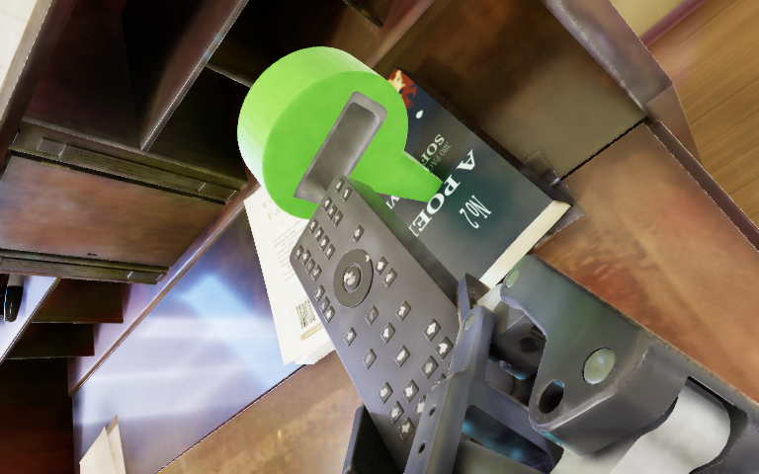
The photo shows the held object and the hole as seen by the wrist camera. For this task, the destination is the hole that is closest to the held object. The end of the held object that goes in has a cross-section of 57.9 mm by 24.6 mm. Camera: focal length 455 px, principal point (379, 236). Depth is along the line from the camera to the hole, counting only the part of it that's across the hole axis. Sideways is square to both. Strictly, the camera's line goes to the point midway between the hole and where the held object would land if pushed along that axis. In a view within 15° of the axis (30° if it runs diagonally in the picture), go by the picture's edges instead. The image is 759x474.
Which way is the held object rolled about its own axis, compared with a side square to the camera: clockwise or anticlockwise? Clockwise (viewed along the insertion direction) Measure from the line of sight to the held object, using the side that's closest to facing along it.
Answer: Anticlockwise

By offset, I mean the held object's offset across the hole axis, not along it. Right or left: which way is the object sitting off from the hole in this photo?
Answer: left

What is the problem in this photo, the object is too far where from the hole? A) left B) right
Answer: A

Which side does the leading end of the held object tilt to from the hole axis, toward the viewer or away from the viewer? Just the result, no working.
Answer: Away

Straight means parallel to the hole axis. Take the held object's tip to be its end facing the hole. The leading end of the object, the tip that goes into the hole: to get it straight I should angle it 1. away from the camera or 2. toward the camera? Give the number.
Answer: 2

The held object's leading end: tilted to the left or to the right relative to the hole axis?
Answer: Right

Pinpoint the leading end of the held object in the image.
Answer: (328, 220)

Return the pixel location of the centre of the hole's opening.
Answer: (341, 153)

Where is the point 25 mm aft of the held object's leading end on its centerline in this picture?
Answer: (346, 246)

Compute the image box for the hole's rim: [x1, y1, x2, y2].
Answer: [299, 100, 382, 198]

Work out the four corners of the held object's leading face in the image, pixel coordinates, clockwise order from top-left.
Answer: (336, 172), (368, 186), (320, 263), (287, 255)

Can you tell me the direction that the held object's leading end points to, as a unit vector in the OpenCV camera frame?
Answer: [-0.45, -0.55, 0.70]

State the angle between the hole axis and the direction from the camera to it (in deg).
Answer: 43

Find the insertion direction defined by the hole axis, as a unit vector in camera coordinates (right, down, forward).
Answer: [-0.54, -0.60, 0.59]

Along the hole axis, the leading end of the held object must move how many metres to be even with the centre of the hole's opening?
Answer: 0.0345 m

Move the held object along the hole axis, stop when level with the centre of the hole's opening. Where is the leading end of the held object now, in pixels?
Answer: (300, 187)

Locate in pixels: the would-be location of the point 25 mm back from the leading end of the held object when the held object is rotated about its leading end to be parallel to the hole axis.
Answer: (351, 248)

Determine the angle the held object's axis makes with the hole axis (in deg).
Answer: 9
